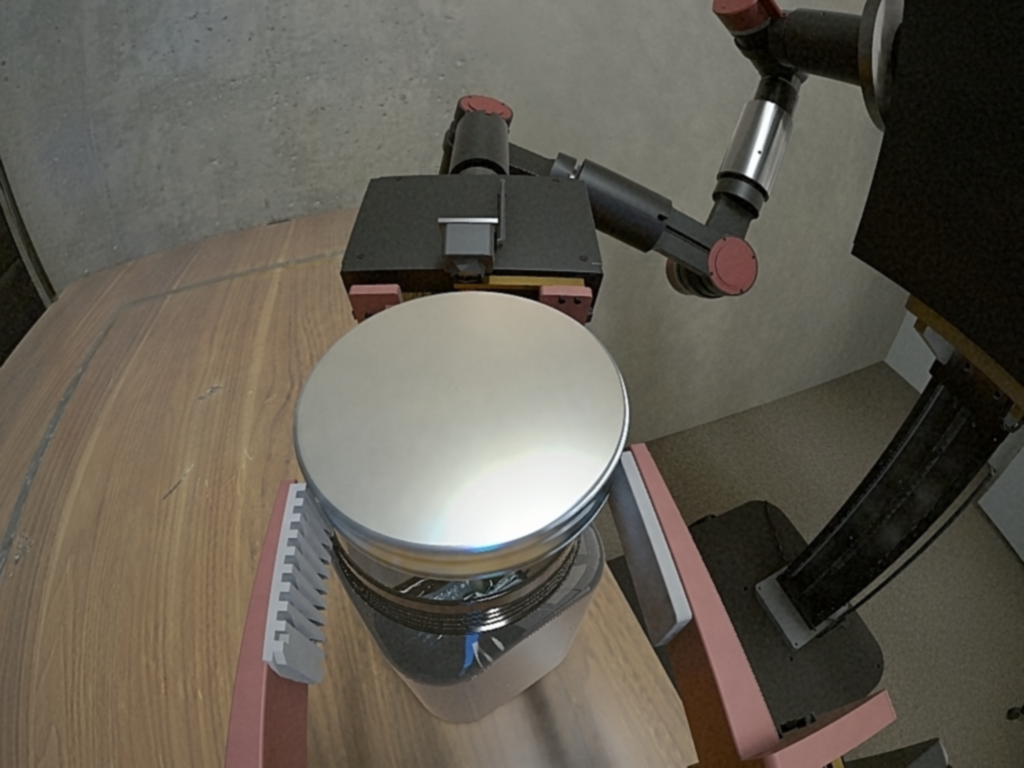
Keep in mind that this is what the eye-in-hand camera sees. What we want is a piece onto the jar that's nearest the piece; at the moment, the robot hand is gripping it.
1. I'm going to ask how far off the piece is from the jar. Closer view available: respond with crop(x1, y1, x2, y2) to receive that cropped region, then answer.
crop(200, 170, 740, 710)
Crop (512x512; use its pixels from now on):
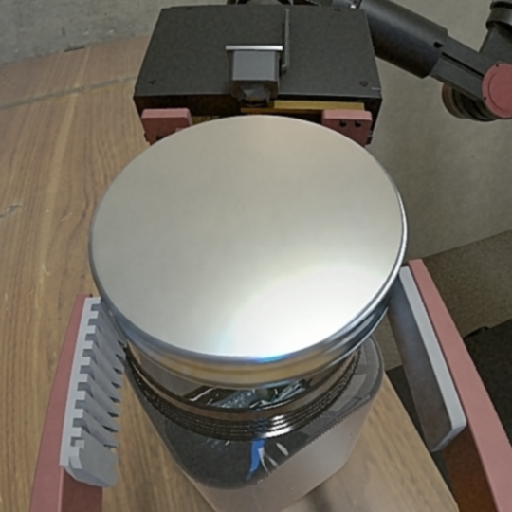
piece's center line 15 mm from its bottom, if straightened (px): [246, 206]
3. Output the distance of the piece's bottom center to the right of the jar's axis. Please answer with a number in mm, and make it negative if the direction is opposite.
4.1
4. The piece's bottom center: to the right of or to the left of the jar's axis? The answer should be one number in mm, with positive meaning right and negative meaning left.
4.1
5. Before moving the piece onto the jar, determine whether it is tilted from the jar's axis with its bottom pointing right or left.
right
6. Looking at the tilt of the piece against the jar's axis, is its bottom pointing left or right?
right
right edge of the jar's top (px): [361, 284]
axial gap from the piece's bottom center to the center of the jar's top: 18.4 mm
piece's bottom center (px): [249, 247]
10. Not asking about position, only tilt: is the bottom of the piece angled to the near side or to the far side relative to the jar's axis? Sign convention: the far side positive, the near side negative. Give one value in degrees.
7
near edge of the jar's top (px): [249, 412]
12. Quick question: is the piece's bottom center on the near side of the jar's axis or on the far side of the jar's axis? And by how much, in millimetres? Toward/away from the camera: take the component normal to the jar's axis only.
far side, 2.3 mm
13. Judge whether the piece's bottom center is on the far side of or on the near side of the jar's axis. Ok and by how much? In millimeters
far side, 2.3 mm
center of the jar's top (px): [239, 296]
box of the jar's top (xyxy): [119, 214, 364, 412]
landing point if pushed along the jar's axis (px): [251, 289]
